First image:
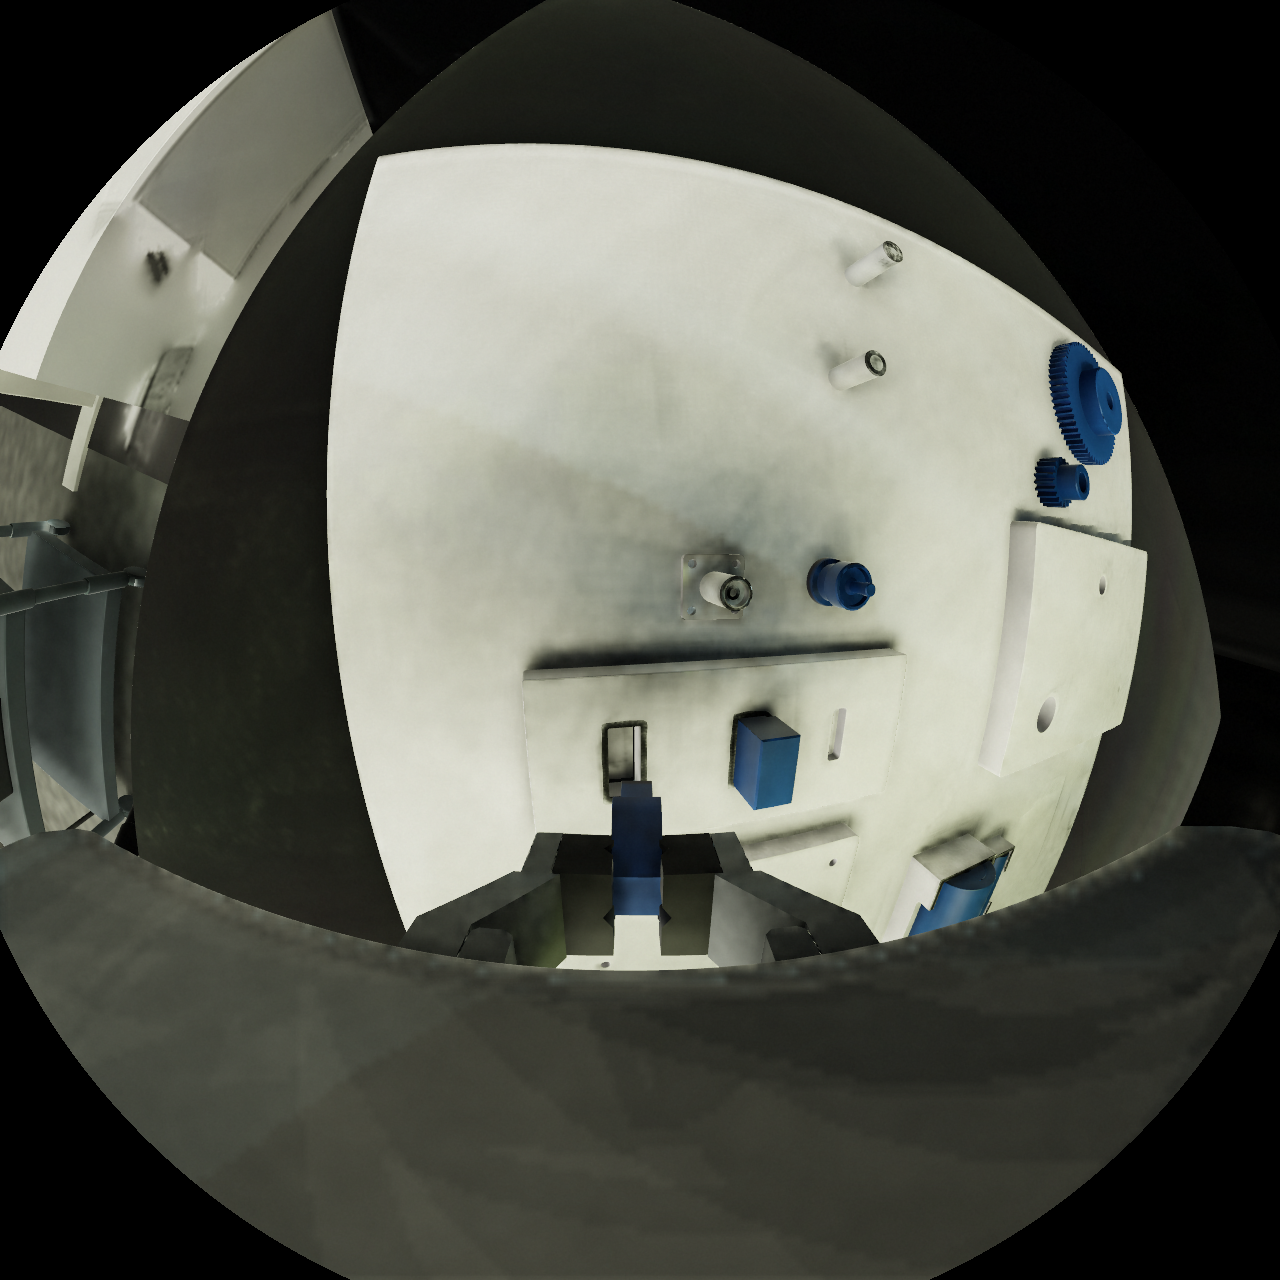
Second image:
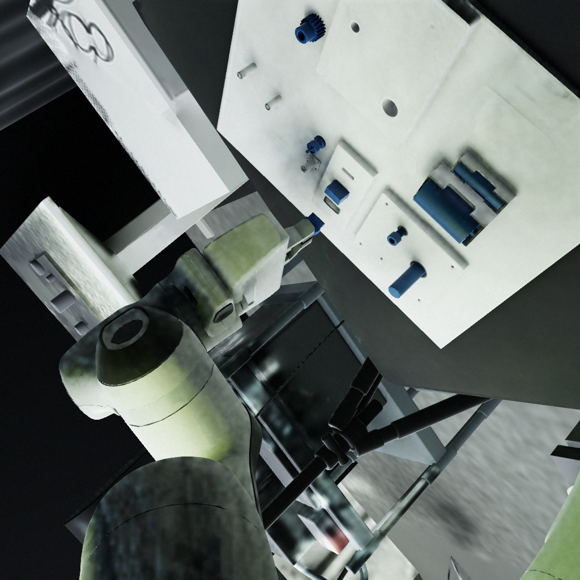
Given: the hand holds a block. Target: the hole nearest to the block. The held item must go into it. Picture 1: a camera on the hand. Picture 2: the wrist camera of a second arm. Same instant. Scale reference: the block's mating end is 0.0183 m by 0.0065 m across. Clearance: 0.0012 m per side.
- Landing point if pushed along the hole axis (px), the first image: (618, 769)
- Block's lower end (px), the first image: (636, 815)
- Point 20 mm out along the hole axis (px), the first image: (641, 801)
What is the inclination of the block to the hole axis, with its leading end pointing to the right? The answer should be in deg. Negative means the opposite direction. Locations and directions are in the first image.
11
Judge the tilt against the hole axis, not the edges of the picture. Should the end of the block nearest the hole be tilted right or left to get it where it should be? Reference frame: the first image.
left
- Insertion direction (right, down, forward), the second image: [0.69, -0.60, 0.40]
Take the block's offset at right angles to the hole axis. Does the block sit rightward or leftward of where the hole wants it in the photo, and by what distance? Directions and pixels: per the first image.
Leftward, 2.2 mm
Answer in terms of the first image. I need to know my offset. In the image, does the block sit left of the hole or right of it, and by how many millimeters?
Left of it, 2.2 mm
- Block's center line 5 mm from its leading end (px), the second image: (315, 221)
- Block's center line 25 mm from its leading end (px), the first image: (636, 891)
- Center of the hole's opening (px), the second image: (331, 205)
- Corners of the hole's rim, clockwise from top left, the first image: (607, 728), (641, 725), (641, 795), (609, 798)
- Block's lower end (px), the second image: (318, 218)
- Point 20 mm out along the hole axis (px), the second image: (319, 215)
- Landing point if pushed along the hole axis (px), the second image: (332, 207)
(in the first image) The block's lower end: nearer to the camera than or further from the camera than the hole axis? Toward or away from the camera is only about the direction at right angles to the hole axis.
Further
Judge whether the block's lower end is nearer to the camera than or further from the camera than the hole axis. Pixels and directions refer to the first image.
Further
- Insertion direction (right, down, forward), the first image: [-0.21, -0.21, 0.96]
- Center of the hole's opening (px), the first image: (624, 763)
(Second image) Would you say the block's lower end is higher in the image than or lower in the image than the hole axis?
Lower
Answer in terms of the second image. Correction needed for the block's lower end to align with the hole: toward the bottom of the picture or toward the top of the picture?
Up
